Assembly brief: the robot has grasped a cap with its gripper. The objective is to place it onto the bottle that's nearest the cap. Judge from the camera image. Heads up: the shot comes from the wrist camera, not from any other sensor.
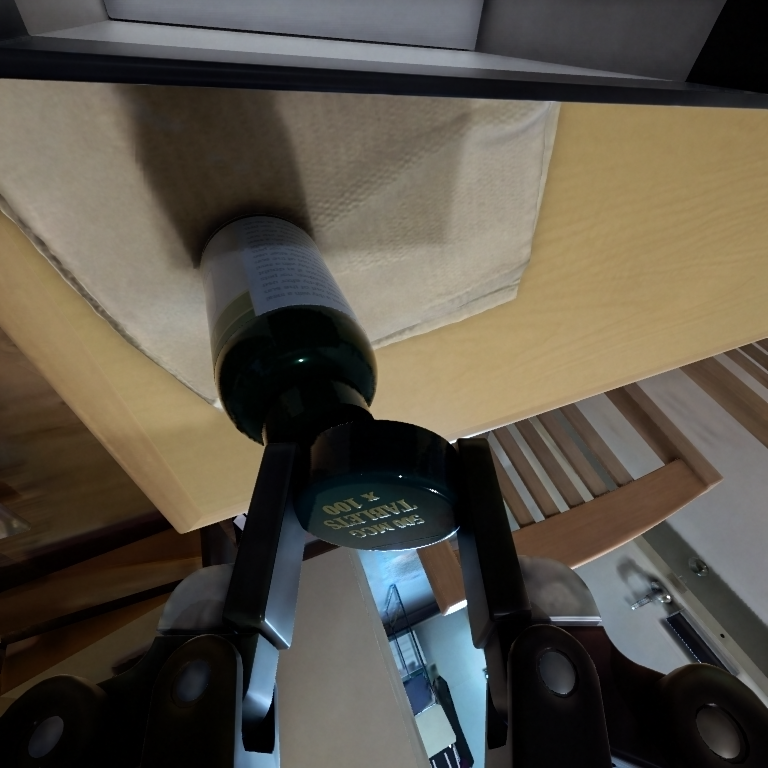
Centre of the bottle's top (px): [324, 442]
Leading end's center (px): [380, 467]
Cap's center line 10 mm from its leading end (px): [379, 504]
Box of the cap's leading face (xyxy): [301, 418, 460, 503]
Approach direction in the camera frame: [-0.37, -0.67, 0.64]
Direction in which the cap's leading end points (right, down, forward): [0.02, -0.72, 0.69]
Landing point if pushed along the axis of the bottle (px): [361, 425]

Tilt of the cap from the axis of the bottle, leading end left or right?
Right

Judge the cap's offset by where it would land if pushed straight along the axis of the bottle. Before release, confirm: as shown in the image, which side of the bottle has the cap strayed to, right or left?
Right

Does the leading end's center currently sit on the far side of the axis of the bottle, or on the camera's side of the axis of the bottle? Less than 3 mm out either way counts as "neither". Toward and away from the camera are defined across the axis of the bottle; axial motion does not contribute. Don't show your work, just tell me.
neither
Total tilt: 23.4 degrees
